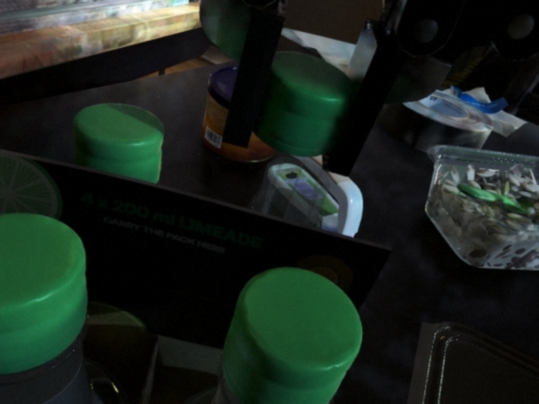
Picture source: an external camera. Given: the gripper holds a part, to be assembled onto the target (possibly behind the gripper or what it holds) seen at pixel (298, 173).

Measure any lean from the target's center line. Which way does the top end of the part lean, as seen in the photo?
Right

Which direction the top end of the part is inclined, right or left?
It is inclined to the right.

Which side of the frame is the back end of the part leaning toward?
Right

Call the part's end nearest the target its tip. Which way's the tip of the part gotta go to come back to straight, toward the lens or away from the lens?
Toward

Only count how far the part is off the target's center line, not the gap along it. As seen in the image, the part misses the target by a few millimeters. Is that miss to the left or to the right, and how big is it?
To the left, 6 mm

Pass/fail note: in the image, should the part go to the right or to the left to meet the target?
To the right
